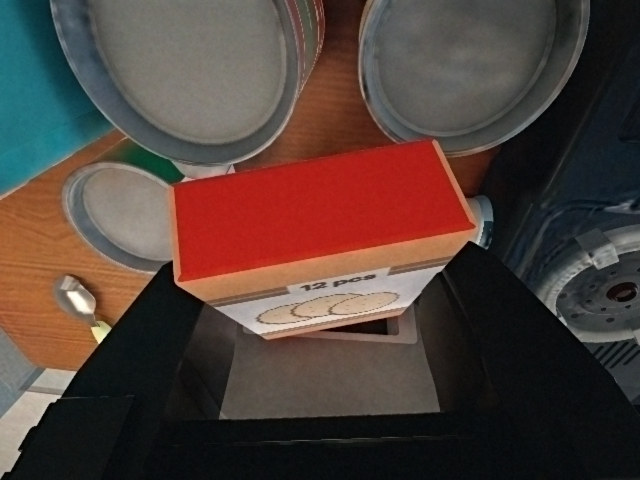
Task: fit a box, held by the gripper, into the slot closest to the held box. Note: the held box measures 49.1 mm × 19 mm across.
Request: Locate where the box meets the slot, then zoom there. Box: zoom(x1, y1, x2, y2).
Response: zoom(190, 70, 480, 360)
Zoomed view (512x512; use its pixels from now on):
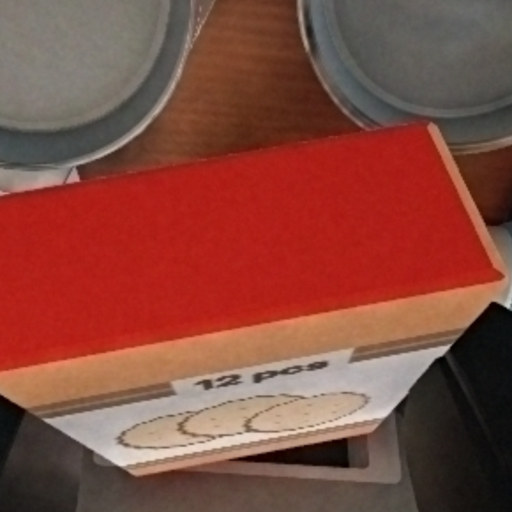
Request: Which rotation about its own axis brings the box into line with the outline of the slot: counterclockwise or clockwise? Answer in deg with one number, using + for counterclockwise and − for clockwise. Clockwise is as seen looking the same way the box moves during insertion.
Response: -14
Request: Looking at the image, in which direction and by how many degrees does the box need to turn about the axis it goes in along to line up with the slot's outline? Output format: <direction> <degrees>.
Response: clockwise 14
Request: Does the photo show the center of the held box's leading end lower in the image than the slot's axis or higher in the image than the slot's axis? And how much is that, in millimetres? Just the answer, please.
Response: 0.4 mm higher
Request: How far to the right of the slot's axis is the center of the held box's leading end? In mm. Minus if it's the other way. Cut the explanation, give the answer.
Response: -0.1
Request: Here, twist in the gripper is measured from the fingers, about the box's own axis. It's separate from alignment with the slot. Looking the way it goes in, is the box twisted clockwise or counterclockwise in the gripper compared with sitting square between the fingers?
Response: It's twisted counterclockwise in the gripper.
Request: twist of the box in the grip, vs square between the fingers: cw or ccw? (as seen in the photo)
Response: ccw
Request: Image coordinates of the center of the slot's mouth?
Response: [243, 411]
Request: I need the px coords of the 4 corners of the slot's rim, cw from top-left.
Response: [130, 359], [366, 370], [368, 469], [116, 453]
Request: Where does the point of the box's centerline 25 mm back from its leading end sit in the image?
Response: [238, 374]
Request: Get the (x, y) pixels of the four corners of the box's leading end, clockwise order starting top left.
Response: [119, 385], [349, 343], [373, 433], [129, 479]
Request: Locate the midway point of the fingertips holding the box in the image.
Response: [236, 359]
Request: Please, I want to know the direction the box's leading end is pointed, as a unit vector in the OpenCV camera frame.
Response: [0.05, 0.39, 0.92]
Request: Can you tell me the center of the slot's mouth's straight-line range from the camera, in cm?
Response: 12.2 cm
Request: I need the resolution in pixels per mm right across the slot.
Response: 4.9
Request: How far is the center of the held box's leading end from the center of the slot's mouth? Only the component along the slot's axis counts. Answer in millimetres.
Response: Hard to tell from nearly end-on: about 0 to 11 mm. A side view would settle it.
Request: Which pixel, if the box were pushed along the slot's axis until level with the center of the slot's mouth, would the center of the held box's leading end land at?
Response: [243, 409]
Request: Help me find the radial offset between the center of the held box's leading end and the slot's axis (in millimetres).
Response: 0.5
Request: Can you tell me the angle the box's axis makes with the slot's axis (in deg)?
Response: 1
